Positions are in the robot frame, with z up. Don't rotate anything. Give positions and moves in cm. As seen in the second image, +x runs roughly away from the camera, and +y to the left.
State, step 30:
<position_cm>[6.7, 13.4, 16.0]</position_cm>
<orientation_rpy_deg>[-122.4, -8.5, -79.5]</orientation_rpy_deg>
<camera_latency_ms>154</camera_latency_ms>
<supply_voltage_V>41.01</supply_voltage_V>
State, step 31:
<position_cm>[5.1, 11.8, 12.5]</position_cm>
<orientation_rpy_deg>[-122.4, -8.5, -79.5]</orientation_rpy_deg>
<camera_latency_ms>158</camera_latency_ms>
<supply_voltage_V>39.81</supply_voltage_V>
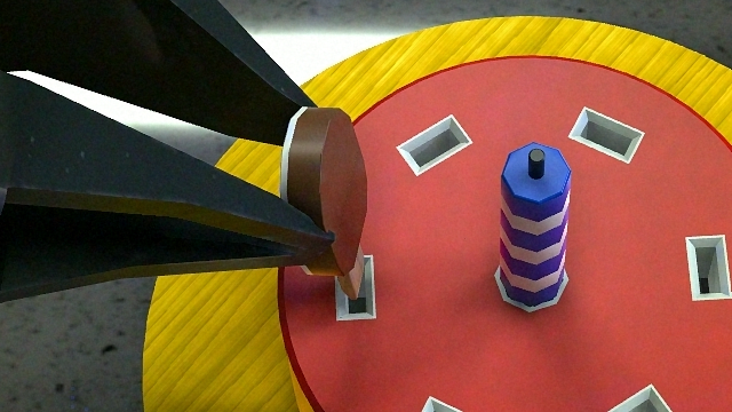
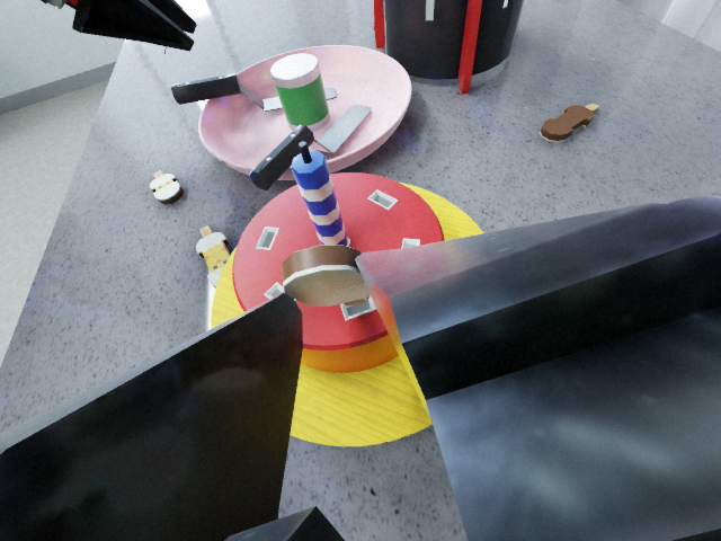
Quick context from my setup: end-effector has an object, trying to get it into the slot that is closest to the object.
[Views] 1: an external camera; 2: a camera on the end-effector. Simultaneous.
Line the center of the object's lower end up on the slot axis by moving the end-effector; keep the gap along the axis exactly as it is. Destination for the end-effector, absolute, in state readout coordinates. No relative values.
[5.0, 11.8, 12.5]
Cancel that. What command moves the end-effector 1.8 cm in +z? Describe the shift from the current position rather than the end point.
[0.0, 0.0, 1.8]
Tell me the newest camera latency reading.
158 ms
